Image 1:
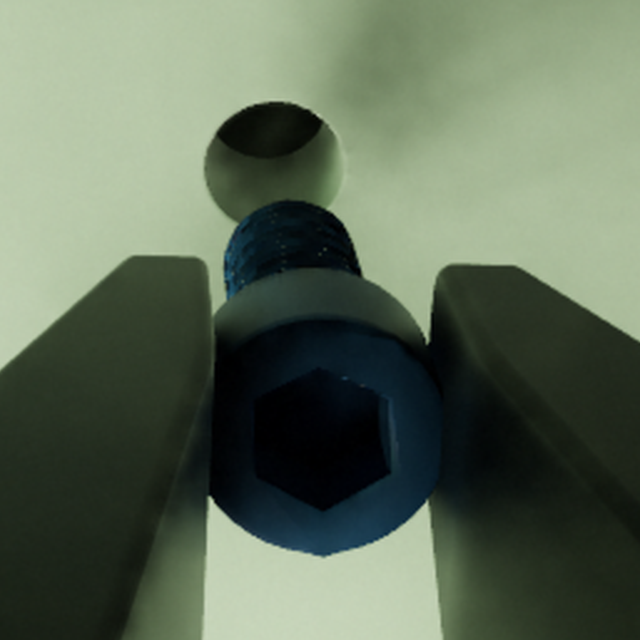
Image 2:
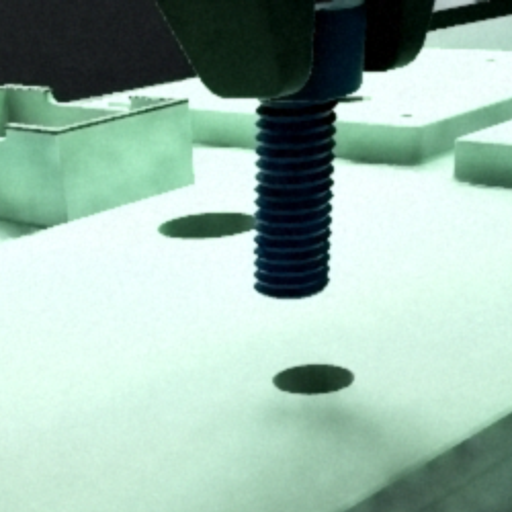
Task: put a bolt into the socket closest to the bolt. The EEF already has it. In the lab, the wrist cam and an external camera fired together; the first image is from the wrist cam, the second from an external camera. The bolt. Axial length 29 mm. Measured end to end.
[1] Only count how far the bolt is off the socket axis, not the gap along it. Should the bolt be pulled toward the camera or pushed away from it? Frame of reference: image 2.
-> pulled
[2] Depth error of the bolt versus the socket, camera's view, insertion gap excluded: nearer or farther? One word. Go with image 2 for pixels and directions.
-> farther
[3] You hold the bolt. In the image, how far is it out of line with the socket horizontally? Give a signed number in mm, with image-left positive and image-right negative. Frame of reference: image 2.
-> +2.1 mm
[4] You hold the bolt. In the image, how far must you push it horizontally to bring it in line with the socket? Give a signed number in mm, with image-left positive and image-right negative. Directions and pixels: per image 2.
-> -2.1 mm
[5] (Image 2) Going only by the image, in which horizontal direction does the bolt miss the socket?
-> Leftward
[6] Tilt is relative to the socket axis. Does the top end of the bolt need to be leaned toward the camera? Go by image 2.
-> No
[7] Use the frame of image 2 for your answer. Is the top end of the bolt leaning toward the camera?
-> Yes
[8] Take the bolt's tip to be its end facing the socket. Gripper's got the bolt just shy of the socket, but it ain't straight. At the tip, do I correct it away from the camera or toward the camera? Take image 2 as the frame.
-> Toward
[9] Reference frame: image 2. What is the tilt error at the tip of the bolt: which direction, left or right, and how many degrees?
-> Left, 3°
